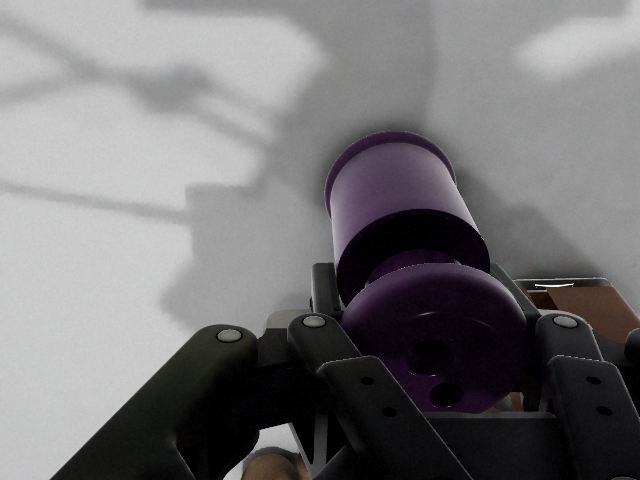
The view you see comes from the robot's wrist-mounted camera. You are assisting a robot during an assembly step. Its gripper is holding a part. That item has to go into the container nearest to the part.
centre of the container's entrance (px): (413, 276)
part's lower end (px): (416, 293)
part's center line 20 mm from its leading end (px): (429, 343)
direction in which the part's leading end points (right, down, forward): [-0.02, -0.53, 0.84]
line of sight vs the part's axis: 39 deg
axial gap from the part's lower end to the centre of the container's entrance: 4 mm
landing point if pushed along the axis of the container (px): (414, 284)
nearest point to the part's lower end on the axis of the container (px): (415, 285)
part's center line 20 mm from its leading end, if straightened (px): (430, 342)
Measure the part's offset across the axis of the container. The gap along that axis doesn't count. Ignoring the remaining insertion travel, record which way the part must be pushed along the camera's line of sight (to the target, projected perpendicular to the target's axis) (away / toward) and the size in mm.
Toward, 3 mm
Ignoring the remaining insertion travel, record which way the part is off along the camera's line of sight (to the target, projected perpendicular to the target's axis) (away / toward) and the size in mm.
Away, 3 mm
